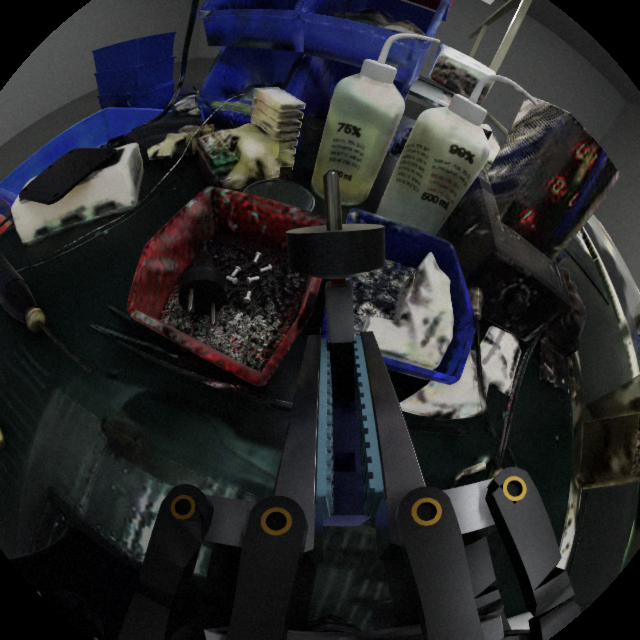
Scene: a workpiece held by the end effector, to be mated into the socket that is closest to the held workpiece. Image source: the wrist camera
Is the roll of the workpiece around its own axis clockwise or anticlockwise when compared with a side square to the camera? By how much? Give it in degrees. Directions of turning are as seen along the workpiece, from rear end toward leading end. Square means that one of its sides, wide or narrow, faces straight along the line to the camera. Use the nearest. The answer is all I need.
clockwise, 0.9°
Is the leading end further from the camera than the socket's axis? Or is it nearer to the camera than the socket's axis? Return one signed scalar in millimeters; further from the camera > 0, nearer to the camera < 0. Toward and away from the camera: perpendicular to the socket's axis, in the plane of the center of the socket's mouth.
-2
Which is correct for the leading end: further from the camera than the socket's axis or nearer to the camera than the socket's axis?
nearer
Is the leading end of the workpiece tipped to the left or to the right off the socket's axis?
right
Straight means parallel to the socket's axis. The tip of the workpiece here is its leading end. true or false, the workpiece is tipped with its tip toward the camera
true
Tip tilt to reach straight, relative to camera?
13.0° away from the camera.
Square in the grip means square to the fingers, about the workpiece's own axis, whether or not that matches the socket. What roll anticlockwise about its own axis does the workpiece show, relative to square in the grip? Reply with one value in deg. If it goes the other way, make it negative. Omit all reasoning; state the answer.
-1.8
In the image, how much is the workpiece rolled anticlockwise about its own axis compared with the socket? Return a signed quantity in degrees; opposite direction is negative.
-2.1
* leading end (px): [343, 396]
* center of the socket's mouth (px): [343, 396]
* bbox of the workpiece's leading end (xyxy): [332, 389, 355, 404]
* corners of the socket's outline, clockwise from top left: [330, 386], [355, 387], [356, 408], [330, 407]
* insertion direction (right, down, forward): [-0.07, 0.77, 0.63]
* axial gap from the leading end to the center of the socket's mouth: 4 mm
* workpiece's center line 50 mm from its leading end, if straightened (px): [365, 298]
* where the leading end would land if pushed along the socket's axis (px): [342, 401]
